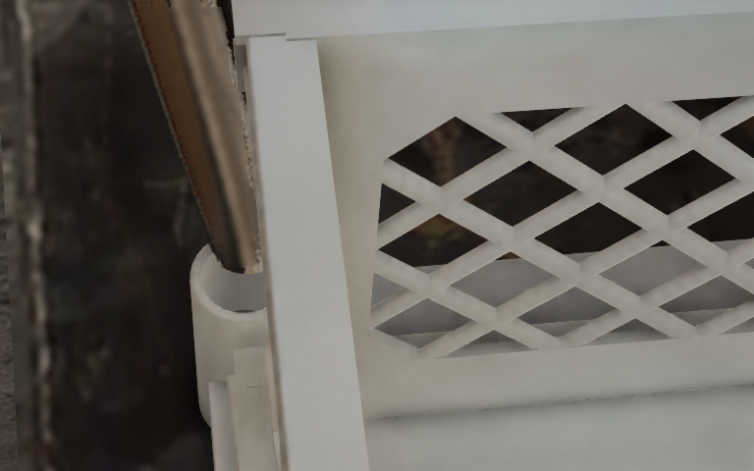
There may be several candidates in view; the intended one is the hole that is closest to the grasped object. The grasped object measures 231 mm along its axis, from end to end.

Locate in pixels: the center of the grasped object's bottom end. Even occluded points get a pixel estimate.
[251, 239]

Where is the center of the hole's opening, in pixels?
[244, 274]

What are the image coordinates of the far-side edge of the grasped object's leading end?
[251, 207]

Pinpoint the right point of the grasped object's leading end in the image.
[293, 234]

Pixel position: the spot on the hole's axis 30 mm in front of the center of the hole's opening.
[242, 187]

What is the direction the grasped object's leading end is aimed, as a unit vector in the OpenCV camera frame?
[0.12, 0.60, 0.79]

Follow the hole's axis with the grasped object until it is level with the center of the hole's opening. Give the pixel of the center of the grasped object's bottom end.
[252, 265]

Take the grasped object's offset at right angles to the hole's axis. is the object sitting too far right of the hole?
yes

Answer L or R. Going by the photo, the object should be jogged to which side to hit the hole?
L

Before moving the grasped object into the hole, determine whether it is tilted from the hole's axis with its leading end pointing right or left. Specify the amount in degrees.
right, 10 degrees

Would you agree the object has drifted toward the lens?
No

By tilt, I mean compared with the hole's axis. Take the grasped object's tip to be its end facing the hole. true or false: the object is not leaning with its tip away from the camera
true
